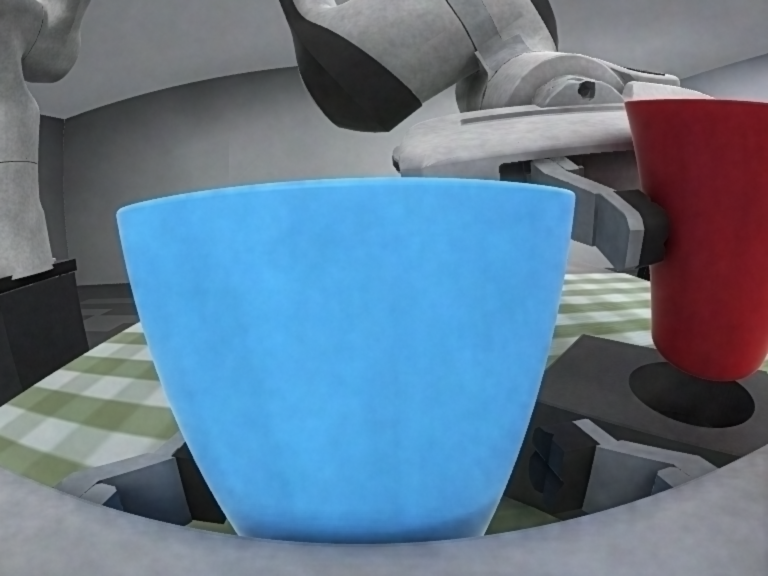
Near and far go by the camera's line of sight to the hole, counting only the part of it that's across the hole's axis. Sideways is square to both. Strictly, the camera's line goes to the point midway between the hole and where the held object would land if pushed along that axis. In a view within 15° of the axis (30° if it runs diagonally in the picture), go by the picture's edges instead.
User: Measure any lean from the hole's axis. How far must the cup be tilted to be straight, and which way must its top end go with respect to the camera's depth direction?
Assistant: 15 degrees, top end away from the camera

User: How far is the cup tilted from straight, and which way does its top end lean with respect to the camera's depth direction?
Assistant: 15 degrees, top end toward the camera

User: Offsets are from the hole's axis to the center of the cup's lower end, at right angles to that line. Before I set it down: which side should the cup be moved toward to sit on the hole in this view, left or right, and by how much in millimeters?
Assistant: Left, 2 millimeters
